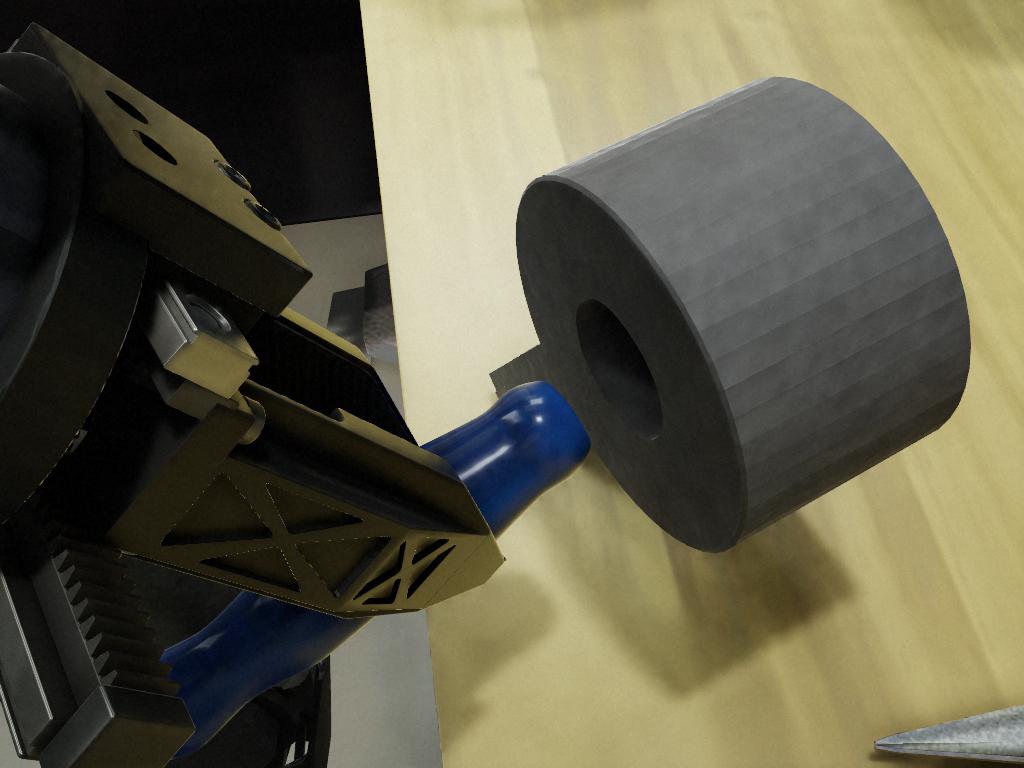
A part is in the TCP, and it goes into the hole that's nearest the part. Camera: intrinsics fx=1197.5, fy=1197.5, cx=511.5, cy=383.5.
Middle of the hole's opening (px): [617, 370]
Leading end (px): [568, 412]
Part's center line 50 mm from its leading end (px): [335, 583]
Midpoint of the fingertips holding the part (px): [436, 530]
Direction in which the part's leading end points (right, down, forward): [0.80, -0.58, 0.13]
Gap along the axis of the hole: 11 mm
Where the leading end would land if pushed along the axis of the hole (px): [619, 385]
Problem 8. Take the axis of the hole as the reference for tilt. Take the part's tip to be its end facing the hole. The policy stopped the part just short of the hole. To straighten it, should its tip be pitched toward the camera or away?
Its tip should be pitched away from the camera.
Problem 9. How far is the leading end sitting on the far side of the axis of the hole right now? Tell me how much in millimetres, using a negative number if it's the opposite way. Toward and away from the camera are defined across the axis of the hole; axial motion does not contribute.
+3
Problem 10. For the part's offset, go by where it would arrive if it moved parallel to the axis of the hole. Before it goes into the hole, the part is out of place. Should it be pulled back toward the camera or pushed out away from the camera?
Pulled back
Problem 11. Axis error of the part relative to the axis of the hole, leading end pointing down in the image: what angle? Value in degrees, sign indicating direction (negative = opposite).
-9
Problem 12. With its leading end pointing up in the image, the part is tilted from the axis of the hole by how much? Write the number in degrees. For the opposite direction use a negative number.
+9
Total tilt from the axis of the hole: 12°
